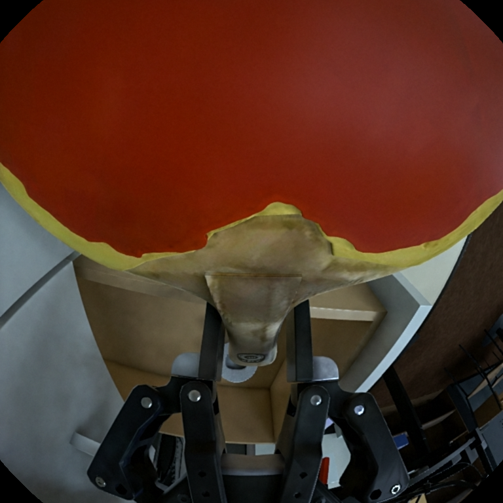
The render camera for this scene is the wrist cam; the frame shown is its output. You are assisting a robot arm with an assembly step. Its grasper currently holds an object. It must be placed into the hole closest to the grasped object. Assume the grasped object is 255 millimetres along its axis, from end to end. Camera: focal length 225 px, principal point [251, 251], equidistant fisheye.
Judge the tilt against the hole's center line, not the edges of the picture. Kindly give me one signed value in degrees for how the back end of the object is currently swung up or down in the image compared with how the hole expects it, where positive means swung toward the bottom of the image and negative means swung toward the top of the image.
-8.5°

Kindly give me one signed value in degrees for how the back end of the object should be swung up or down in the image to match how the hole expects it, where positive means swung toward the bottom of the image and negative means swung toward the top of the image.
+8.5°

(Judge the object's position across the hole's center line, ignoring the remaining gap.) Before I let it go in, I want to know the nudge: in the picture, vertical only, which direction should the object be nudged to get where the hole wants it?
Down

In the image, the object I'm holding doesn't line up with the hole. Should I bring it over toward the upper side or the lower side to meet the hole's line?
lower

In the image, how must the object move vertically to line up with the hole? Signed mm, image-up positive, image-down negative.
-2.4 mm

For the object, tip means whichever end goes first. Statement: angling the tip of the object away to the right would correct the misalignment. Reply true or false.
false

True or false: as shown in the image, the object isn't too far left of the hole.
True
